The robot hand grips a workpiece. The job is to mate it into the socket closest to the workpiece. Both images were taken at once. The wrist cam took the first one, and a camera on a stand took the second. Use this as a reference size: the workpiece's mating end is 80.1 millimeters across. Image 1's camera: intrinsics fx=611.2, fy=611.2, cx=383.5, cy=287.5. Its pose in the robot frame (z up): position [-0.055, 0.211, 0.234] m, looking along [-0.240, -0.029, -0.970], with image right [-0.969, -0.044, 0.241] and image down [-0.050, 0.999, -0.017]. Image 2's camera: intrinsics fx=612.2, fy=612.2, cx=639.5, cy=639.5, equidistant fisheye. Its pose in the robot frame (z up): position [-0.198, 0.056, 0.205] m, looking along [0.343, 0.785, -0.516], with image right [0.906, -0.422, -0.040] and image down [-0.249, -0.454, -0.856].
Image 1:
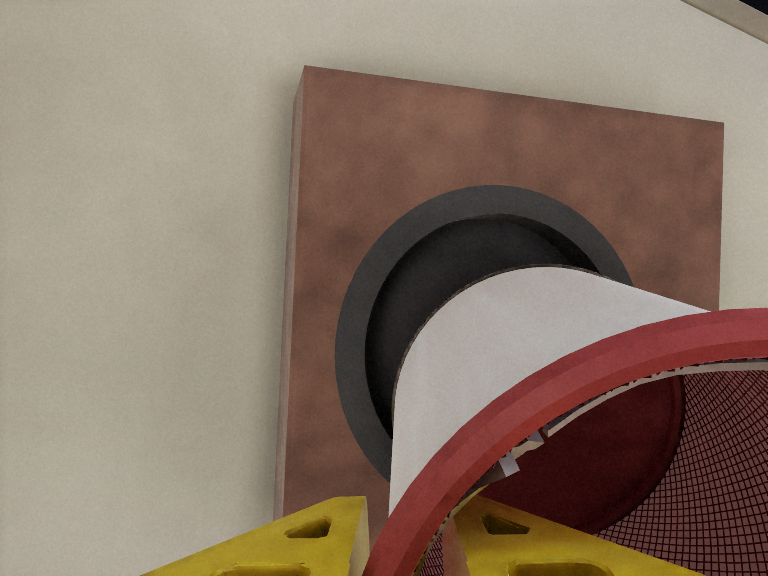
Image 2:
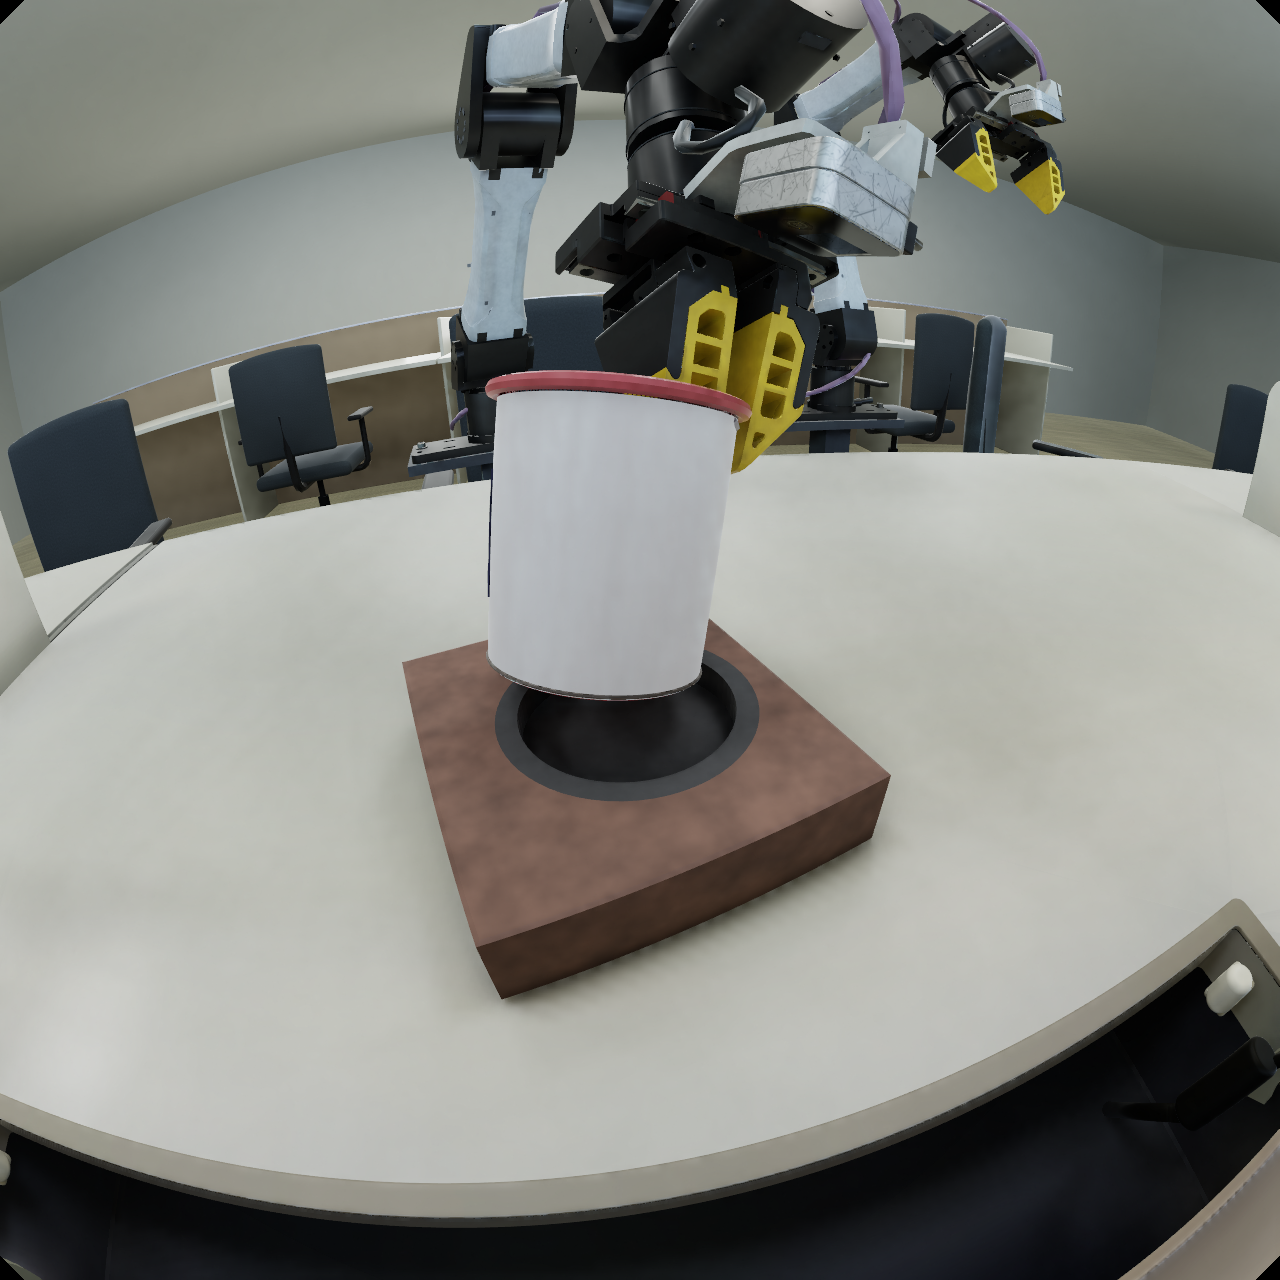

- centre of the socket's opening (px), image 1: x=500, y=351
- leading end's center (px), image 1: x=537, y=408
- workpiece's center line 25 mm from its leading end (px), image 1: x=563, y=445
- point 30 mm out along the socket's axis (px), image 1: x=552, y=362
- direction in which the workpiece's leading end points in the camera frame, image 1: [0.01, -0.16, 0.99]
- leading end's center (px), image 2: x=594, y=663
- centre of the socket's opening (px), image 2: x=626, y=705
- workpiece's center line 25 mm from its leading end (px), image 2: x=599, y=597
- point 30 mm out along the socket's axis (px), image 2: x=621, y=635
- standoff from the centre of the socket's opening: 12 mm
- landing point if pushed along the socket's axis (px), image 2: x=596, y=689
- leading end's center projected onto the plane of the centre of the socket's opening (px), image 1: x=517, y=401
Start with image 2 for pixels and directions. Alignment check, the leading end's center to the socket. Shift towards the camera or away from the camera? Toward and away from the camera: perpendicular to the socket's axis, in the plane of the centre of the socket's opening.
towards
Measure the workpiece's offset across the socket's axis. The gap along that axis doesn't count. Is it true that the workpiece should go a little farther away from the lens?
No
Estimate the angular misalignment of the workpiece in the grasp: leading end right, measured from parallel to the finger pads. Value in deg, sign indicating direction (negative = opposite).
0
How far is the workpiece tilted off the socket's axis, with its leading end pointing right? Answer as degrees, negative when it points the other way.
-9
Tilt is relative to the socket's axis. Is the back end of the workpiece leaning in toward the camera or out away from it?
away
